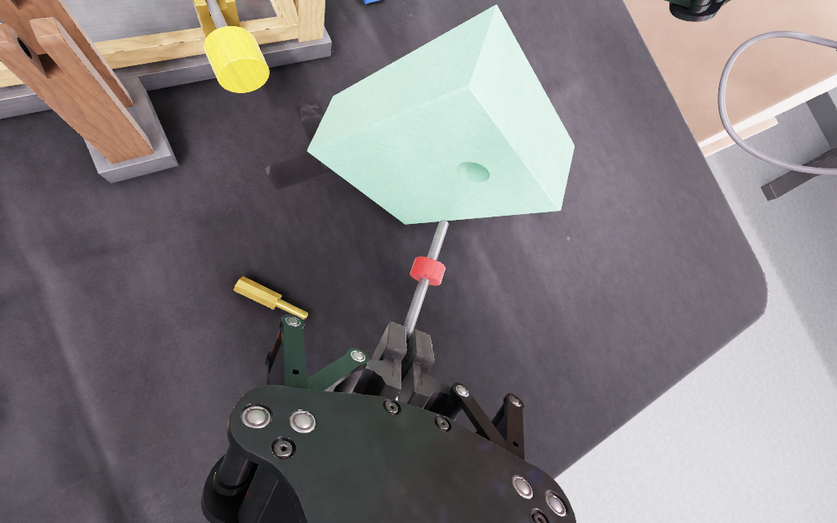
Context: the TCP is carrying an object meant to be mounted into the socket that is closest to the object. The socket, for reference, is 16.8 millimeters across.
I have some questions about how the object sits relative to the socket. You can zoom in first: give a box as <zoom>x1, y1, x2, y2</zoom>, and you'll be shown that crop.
<zoom>340, 60, 630, 350</zoom>
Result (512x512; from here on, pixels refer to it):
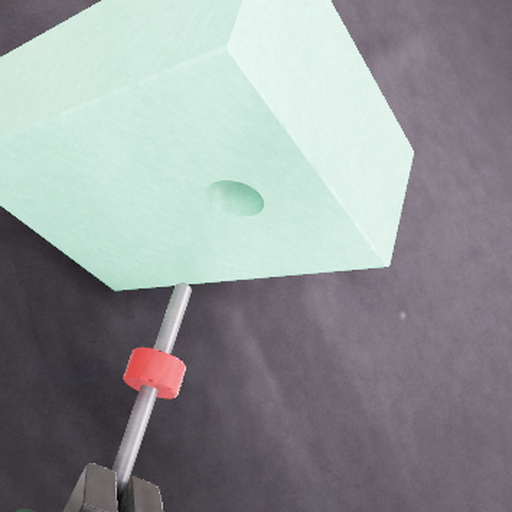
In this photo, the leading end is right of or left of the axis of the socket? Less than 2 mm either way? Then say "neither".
Left
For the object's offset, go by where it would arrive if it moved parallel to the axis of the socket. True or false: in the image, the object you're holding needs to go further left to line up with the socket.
False
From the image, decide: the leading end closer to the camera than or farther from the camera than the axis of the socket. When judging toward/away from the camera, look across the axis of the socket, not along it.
Closer
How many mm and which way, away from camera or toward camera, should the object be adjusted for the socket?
4.9 mm away from the camera.
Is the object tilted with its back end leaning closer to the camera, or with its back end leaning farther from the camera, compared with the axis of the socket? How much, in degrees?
Farther, 1 degree
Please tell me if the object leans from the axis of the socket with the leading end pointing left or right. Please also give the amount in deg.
Right, 1 degree
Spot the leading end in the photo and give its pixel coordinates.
[184, 285]
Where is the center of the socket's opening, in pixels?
[234, 199]
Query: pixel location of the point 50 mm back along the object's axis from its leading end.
[121, 470]
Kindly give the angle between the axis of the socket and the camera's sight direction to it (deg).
57 degrees
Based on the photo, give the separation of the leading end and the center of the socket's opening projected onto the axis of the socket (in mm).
31.8 mm
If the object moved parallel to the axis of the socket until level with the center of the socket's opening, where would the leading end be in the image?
[217, 183]
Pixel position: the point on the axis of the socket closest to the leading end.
[203, 299]
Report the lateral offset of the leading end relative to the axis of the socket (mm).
7.7 mm
